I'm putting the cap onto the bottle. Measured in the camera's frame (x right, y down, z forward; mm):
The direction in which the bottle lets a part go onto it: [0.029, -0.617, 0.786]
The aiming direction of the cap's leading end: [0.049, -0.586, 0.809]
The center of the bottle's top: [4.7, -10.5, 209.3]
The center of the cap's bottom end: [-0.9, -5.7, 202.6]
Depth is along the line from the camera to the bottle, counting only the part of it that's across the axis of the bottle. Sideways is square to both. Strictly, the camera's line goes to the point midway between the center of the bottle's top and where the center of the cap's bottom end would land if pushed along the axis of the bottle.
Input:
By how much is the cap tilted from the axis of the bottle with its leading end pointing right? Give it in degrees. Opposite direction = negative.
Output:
1.2
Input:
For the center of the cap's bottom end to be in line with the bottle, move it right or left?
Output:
right
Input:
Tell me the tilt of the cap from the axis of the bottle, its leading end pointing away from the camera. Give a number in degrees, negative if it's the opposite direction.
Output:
2.2
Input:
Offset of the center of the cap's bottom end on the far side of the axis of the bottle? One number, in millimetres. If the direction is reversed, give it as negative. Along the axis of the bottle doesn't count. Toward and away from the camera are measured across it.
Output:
-0.2
